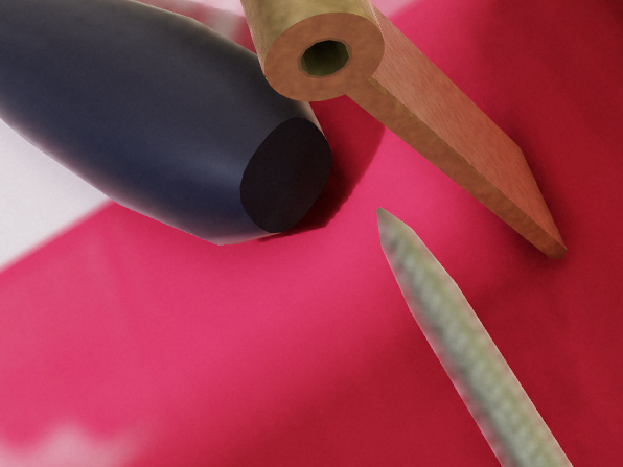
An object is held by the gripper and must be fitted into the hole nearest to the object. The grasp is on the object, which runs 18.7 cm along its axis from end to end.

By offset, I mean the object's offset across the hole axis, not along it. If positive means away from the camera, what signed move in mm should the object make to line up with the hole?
+1.7 mm

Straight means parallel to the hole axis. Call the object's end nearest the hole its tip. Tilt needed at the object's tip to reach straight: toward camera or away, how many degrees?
Toward, 8°

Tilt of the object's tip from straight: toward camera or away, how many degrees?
Away, 8°

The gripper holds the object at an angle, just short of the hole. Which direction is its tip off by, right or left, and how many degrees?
Left, 9 degrees

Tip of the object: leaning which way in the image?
Left

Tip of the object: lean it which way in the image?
Right
